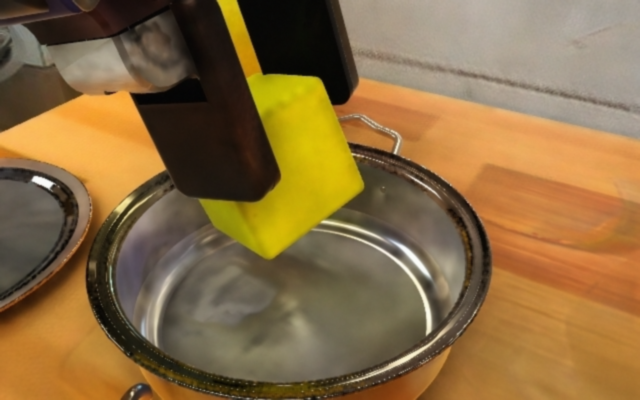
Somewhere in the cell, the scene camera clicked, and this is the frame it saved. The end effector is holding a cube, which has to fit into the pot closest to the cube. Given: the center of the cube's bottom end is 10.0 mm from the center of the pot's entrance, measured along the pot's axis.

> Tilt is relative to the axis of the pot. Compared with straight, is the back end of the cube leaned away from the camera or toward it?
Away from the camera

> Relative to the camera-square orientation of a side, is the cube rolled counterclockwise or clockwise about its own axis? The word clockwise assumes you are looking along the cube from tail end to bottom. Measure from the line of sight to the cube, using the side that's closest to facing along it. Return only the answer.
counterclockwise

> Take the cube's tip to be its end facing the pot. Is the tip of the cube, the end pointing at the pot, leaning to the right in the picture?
Yes

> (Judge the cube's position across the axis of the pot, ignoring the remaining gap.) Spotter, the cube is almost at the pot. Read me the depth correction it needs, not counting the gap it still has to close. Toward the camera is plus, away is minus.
-4.0 mm
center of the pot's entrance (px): (291, 232)
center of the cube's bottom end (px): (288, 210)
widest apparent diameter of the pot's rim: 389 px
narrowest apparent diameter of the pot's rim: 249 px
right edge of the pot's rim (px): (476, 222)
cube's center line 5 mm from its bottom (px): (279, 193)
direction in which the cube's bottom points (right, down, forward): [0.37, 0.81, 0.46]
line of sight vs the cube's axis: 63 degrees
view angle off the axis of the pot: 52 degrees
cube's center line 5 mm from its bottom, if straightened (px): (287, 193)
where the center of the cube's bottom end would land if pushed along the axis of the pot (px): (289, 242)
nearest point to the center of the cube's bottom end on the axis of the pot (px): (289, 200)
